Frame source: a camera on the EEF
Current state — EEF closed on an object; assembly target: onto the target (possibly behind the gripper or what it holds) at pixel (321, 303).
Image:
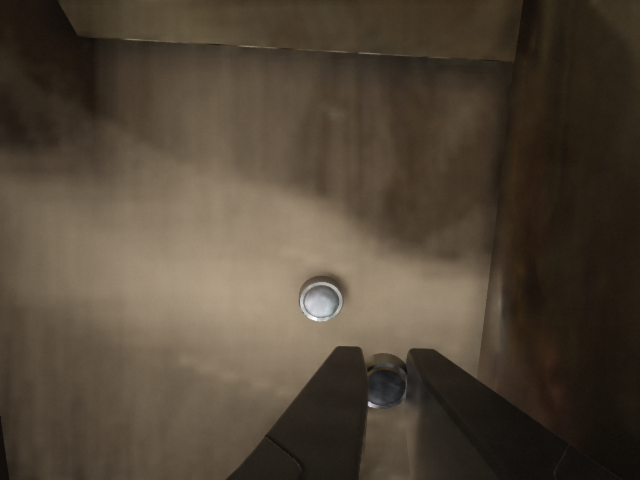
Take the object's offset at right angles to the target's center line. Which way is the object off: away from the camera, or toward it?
away

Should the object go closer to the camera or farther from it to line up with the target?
Closer

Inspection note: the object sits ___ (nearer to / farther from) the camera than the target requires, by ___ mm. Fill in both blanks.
Farther from, 2.9 mm

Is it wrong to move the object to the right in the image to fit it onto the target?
Yes

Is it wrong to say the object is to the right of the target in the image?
No
